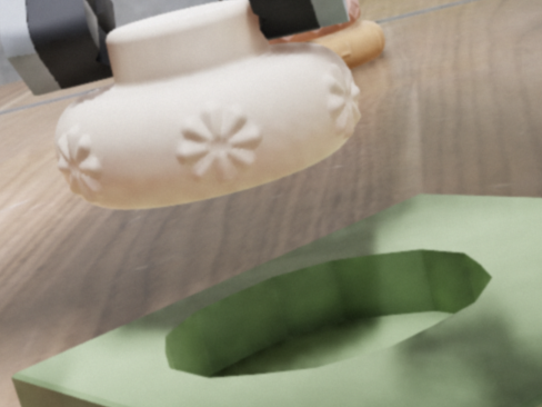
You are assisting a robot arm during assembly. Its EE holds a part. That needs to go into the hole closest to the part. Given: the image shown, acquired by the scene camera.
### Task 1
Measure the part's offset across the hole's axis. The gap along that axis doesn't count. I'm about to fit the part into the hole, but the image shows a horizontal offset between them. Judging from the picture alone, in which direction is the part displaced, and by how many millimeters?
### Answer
Left, 11.0 mm.
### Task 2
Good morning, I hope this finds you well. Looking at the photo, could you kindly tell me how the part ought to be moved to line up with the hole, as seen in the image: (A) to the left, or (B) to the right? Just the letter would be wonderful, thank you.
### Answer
B
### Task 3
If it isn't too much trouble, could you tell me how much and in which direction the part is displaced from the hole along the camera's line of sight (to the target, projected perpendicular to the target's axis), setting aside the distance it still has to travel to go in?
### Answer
23.2 mm away from the camera
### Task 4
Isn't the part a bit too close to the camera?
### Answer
No
